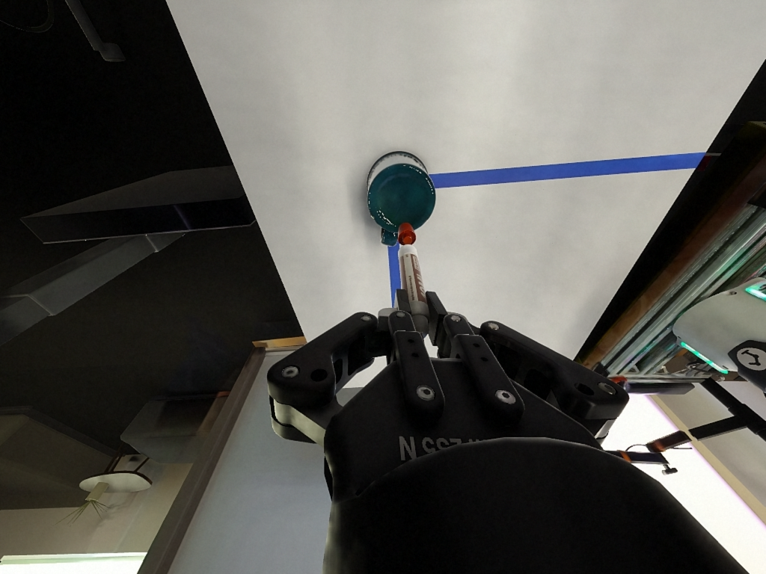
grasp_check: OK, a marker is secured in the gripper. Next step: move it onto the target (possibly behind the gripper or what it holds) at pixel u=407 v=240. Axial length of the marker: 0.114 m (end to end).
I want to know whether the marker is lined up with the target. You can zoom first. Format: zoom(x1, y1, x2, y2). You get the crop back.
zoom(370, 220, 470, 320)
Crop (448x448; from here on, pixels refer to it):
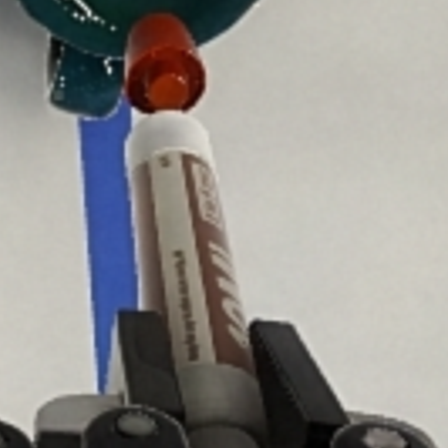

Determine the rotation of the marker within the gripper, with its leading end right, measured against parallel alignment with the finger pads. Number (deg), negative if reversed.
0

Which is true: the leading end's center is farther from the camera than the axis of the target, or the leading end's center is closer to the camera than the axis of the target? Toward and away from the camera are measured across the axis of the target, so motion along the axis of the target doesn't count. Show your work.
Leading end at (167, 147), target at (168, 93)
Gap along the axis ≈ 16.4 mm
Pushed straight on, it lands at (160, 111)
Its miss has a component of 16.2 px farther from the camera
Scale that way ≈ 4.01 px/mm
Offset = 16.2 / 4.01 = 4.0 mm
So: Farther

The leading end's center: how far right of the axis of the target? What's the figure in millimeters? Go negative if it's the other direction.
-2.5

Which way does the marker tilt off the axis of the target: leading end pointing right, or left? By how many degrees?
1 degree right
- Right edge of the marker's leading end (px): (208, 138)
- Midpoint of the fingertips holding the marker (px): (195, 371)
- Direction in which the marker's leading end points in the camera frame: [0.01, -0.60, 0.80]
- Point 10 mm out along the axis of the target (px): (172, 114)
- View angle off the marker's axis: 29 degrees
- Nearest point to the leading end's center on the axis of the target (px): (175, 128)
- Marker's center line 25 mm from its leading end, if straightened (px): (178, 209)
